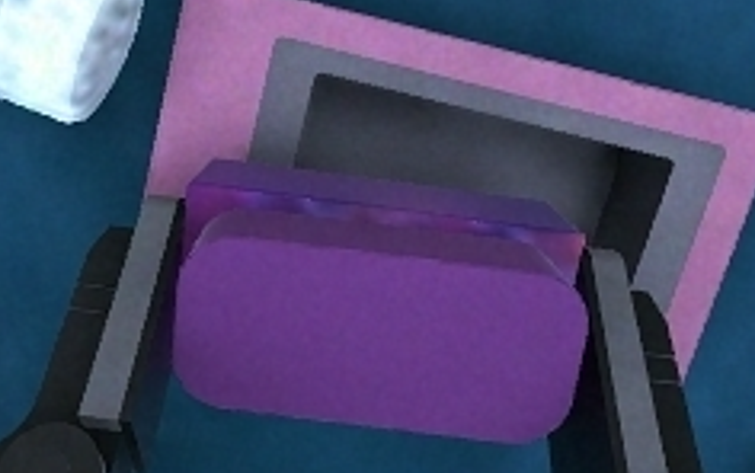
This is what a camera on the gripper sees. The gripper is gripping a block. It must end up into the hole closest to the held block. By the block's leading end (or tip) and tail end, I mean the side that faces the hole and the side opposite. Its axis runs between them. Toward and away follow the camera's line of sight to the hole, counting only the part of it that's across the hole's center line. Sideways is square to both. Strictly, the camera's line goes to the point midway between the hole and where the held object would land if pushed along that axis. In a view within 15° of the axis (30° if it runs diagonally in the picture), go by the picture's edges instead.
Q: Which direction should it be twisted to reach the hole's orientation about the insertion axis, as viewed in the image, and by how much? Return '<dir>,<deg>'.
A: clockwise,6

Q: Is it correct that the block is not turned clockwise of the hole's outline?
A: Yes

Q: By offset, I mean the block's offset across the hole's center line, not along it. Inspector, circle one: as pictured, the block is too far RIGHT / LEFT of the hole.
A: Left

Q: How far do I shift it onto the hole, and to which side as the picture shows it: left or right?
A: 20.7 mm to the right

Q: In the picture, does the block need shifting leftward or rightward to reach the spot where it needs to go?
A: It needs shifting rightward.
